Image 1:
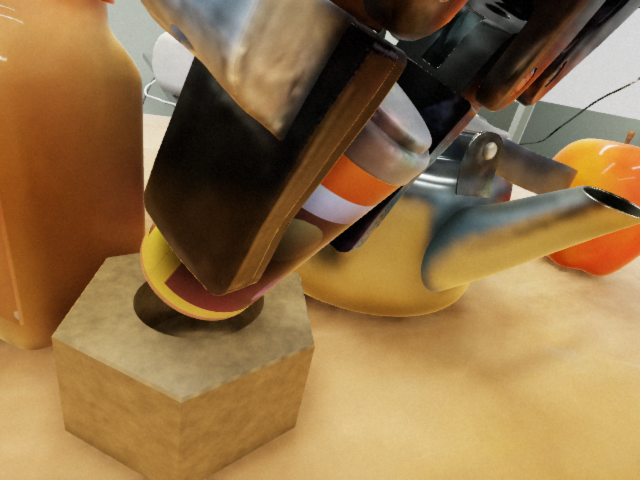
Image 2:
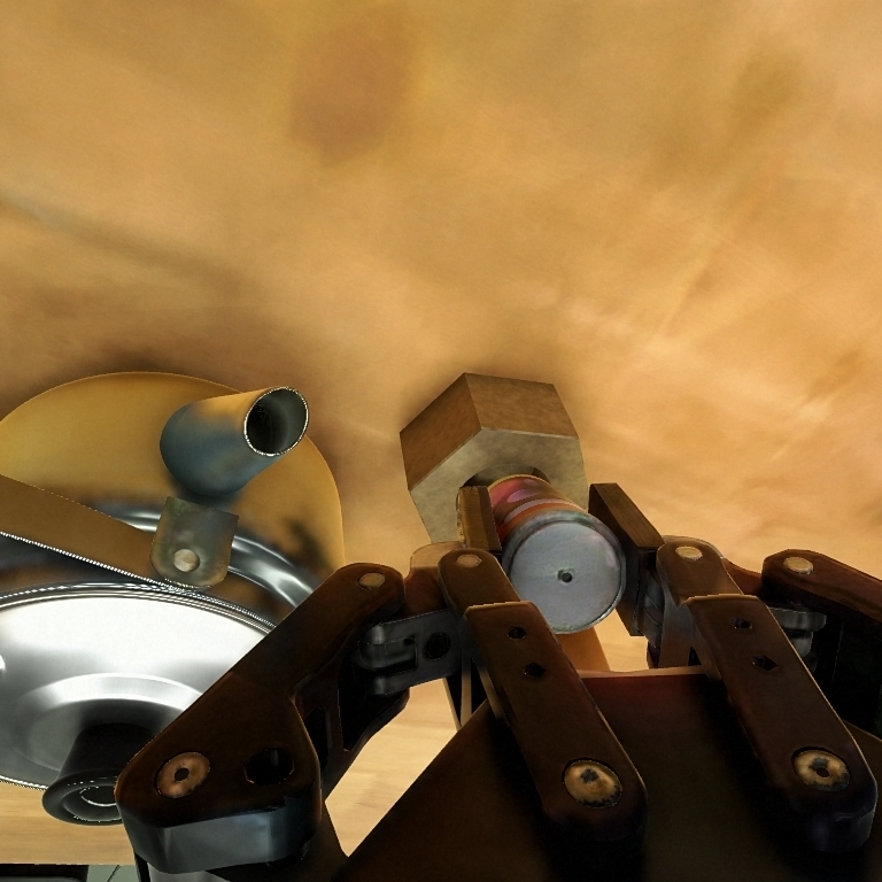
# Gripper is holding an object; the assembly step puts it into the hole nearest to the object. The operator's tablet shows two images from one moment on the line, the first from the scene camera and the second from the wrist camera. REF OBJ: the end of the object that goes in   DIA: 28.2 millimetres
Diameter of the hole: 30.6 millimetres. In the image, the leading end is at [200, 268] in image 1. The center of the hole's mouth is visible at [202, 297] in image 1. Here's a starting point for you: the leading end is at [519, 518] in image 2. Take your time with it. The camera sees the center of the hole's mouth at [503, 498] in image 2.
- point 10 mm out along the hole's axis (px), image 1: [204, 262]
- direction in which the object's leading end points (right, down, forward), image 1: [-0.66, 0.54, 0.53]
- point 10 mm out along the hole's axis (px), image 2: [511, 522]
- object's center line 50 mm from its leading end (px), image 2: [551, 570]
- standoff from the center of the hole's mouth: 10.1 mm
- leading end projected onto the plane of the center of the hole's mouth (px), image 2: [512, 494]
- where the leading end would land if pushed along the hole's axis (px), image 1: [197, 304]
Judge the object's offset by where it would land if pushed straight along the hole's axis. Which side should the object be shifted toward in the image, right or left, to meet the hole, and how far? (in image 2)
Left, 2.9 mm
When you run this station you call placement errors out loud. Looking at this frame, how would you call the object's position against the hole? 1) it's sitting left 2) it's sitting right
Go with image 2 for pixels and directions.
2
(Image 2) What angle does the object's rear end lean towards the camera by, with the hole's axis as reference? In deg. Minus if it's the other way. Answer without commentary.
34
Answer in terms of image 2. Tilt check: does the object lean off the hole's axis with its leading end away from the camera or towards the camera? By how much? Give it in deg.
away, 34 degrees
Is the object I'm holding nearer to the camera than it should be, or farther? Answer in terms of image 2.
It's nearer than it should be.
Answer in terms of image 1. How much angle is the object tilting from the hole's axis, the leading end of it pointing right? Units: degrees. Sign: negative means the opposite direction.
-26
